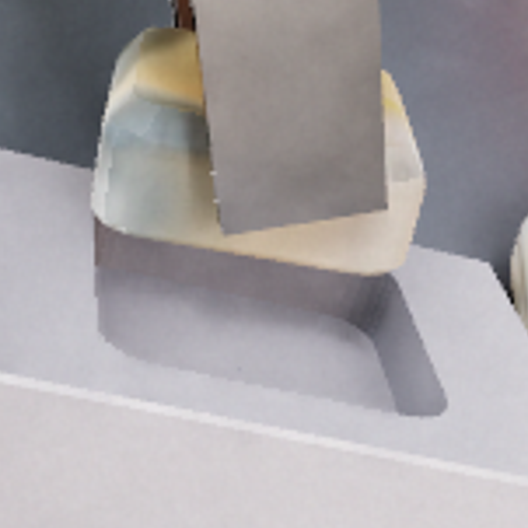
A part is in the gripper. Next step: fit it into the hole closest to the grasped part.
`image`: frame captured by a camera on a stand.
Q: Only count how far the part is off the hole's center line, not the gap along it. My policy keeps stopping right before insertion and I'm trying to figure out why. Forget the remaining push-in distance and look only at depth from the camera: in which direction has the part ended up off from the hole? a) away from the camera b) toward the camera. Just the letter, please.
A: a
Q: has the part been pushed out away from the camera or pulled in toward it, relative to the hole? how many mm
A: pushed out away from the camera, 18.9 mm
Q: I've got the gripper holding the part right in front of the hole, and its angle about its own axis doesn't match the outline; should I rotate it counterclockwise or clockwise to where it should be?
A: Rotate it 6° counterclockwise.
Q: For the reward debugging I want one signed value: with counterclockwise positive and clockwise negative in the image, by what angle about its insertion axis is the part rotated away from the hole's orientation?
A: -6°
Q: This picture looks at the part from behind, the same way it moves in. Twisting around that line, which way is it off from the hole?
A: Clockwise.
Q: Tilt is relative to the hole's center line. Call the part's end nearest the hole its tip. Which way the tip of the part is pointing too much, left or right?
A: It points too much to the right.
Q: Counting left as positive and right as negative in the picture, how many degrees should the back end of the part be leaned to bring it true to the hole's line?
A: -6°
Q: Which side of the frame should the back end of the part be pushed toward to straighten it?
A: Right
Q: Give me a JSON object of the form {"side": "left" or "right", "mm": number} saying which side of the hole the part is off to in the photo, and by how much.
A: {"side": "left", "mm": 5.1}
